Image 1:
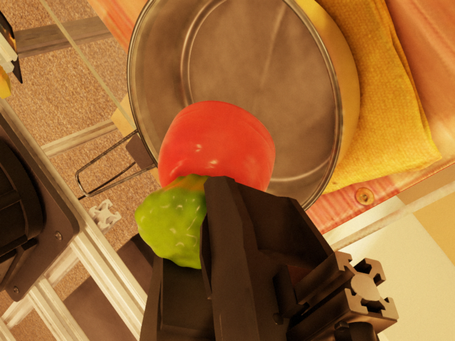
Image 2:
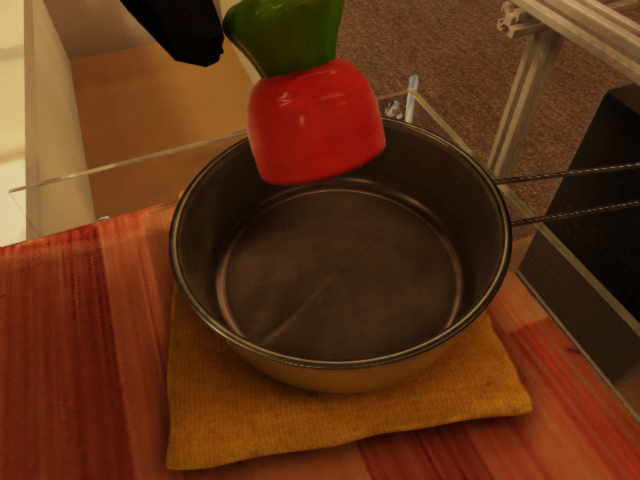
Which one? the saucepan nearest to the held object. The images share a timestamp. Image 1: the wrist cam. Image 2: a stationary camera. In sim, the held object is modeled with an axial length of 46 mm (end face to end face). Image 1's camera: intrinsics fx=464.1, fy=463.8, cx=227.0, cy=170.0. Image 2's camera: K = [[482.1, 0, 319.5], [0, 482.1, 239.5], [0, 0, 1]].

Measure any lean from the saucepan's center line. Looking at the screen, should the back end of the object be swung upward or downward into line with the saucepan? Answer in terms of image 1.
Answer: upward
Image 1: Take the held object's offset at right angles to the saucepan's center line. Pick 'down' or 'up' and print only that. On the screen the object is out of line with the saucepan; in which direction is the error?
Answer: down
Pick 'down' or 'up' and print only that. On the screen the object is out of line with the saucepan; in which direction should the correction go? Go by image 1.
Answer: up
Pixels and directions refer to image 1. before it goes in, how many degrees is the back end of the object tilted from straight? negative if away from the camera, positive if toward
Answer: +11°
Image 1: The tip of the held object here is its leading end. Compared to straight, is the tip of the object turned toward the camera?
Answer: No
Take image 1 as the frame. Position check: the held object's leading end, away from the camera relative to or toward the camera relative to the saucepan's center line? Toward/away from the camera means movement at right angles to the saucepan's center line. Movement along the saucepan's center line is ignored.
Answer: Toward
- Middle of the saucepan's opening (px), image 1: [221, 110]
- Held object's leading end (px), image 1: [222, 144]
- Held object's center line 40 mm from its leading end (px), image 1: [191, 232]
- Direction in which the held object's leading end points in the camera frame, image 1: [0.21, -0.66, 0.72]
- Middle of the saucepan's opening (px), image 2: [338, 212]
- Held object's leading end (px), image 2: [321, 160]
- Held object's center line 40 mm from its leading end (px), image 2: [280, 9]
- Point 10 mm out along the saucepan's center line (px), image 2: [338, 186]
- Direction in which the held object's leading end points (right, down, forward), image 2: [0.25, 0.87, 0.43]
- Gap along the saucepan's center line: 11.0 mm
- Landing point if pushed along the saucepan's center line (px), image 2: [321, 188]
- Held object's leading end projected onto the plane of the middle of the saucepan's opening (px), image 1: [240, 134]
